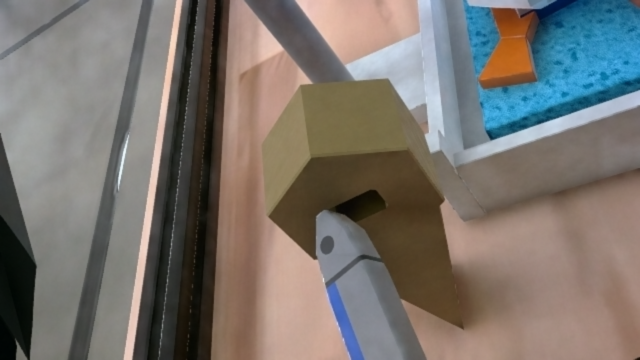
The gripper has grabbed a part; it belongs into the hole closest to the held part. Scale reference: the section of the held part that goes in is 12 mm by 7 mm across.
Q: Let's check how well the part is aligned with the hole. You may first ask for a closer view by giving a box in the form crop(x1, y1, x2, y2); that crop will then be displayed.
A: crop(170, 80, 450, 360)
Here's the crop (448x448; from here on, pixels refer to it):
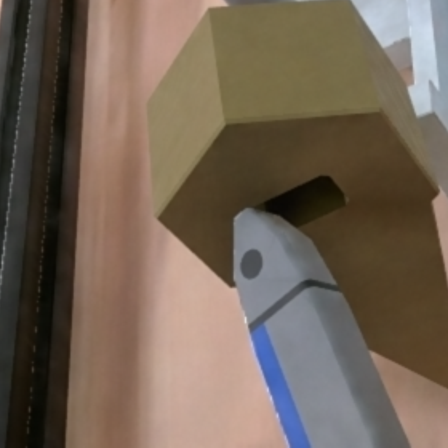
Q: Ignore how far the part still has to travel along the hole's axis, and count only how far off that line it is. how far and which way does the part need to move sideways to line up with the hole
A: 6.1 mm right
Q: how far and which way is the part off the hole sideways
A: 6.1 mm left
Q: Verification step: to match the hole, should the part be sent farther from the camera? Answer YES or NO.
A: YES
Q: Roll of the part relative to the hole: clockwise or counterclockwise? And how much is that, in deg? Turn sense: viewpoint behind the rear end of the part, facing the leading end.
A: Counterclockwise, 18°
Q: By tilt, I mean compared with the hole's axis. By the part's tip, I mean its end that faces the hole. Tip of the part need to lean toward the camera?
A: No
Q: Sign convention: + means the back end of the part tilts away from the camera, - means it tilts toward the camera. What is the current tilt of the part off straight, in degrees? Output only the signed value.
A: +8
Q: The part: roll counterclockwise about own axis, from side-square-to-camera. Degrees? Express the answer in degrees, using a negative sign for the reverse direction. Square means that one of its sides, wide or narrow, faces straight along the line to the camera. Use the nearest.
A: 34
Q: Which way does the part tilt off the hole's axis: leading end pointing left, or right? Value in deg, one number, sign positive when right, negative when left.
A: -11
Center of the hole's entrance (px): [298, 206]
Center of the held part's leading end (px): [255, 215]
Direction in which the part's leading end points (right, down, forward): [-0.31, -0.76, 0.57]
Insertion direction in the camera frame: [-0.11, -0.72, 0.69]
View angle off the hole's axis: 49°
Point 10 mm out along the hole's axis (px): [309, 263]
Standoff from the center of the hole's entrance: 3.0 mm
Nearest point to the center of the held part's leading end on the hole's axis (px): [302, 222]
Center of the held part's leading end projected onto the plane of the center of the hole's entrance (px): [252, 199]
